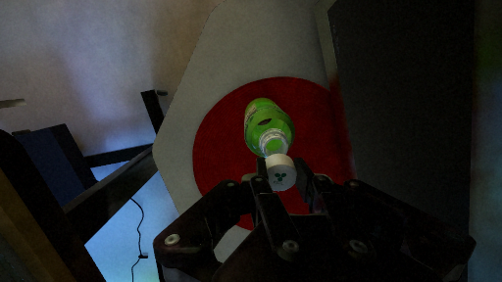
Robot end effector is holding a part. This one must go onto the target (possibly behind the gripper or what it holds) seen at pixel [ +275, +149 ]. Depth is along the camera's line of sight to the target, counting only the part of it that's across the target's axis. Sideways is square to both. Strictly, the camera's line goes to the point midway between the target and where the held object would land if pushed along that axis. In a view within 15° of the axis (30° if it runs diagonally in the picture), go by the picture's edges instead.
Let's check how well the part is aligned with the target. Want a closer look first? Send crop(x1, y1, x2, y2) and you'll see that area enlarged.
crop(240, 120, 340, 220)
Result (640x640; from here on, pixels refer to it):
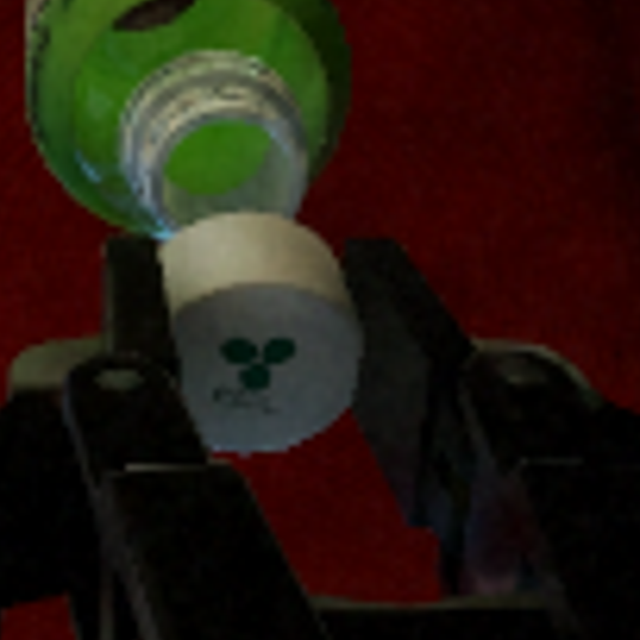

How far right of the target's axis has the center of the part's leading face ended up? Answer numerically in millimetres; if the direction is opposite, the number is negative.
-4.5

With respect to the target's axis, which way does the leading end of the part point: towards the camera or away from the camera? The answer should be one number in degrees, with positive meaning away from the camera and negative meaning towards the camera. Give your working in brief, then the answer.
If it were straight, the part would be seen about 27° from end-on
It's seen about 37° from end-on
Its rear end leans 37 - 27 = 10° away from the camera, so its leading end points towards the camera
Final answer: -10

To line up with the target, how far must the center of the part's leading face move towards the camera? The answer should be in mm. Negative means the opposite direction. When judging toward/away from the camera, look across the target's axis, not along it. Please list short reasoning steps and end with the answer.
Leading end at (238, 295), target at (227, 183)
Gap along the axis ≈ 19.7 mm
Pushed straight on, it lands at (219, 242)
Its miss has a component of 52.7 px away from the camera
Scale that way ≈ 5.8 px/mm
Offset = 52.7 / 5.8 = 9.1 mm
Final answer: 9.1

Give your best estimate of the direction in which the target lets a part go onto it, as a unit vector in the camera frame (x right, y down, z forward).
[-0.02, -0.31, 0.95]

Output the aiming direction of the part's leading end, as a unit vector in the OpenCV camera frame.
[-0.02, -0.47, 0.88]

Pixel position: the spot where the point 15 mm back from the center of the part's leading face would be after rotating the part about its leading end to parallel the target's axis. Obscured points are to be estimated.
(255, 344)
